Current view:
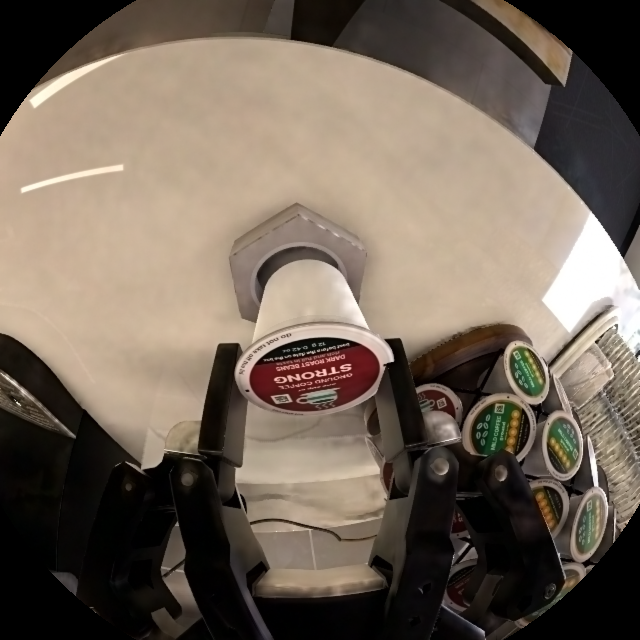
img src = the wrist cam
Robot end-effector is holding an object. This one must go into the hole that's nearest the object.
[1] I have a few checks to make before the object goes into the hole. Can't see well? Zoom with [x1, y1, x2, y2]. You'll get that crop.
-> [220, 210, 440, 430]
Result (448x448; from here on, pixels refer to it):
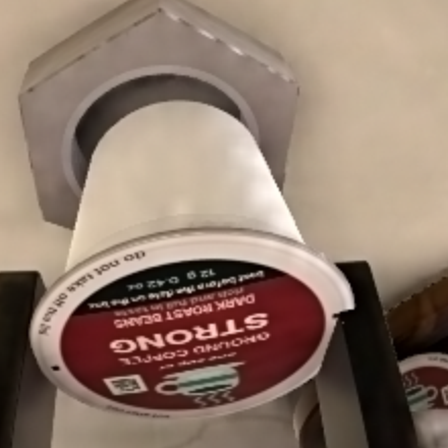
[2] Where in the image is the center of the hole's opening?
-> (161, 156)
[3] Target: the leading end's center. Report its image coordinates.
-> (175, 171)
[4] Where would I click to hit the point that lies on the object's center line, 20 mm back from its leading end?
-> (182, 238)
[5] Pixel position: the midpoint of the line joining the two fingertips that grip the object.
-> (181, 287)
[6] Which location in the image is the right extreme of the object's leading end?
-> (259, 162)
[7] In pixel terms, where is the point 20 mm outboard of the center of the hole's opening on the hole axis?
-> (168, 218)
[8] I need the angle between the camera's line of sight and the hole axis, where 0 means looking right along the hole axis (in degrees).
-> 35
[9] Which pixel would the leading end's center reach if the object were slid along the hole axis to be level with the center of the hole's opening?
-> (173, 162)
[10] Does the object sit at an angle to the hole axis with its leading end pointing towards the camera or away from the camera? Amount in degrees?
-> 1 degree towards
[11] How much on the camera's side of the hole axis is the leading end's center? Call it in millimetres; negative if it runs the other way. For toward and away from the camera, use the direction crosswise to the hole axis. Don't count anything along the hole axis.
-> -2
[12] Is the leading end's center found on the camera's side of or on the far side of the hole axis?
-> Far side
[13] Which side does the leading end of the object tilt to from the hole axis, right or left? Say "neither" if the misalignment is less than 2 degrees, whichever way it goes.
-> neither
